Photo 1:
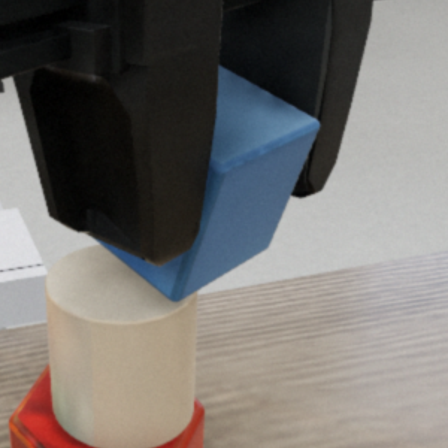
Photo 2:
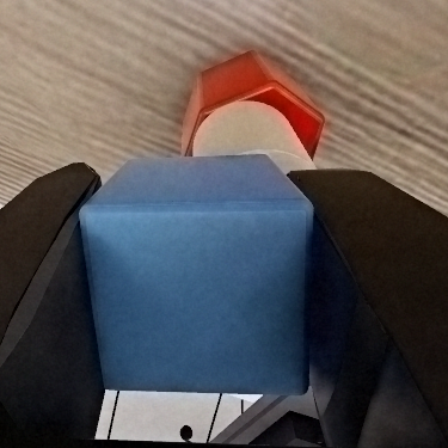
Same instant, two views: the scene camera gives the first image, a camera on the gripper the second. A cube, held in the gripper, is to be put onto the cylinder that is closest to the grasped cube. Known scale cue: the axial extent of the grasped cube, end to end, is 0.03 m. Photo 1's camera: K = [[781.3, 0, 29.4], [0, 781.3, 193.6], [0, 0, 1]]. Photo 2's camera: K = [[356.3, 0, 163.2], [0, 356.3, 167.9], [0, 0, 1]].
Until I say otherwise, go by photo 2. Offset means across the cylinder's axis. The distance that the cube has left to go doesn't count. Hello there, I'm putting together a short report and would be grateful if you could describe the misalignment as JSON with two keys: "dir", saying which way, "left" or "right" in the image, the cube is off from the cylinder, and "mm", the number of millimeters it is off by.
{"dir": "left", "mm": 13.1}

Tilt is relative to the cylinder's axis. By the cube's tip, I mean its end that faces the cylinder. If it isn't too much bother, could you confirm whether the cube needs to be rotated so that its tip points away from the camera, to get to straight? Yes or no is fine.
No

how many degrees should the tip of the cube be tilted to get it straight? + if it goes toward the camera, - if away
+17°
